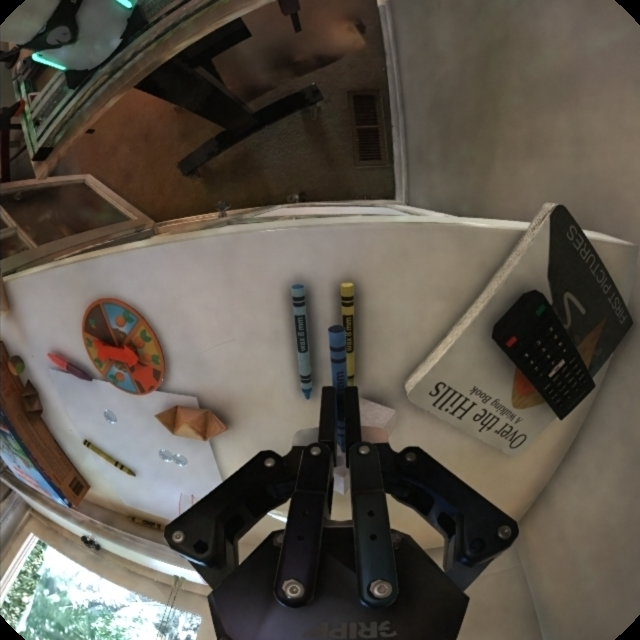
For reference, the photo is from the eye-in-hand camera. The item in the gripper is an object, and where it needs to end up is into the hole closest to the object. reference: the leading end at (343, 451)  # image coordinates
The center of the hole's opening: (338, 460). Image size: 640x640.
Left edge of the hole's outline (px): (330, 461)
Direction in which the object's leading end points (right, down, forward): [0.08, 0.91, 0.41]
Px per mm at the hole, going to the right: 1.6
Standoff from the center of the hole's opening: 3.7 mm
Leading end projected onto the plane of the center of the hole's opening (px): (343, 455)
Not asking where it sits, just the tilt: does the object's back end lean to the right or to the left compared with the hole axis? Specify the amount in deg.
Left, 1°
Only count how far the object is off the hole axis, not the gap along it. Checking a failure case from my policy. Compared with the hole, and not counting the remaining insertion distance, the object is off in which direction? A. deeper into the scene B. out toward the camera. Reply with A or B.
A
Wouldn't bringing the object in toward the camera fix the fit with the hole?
Yes
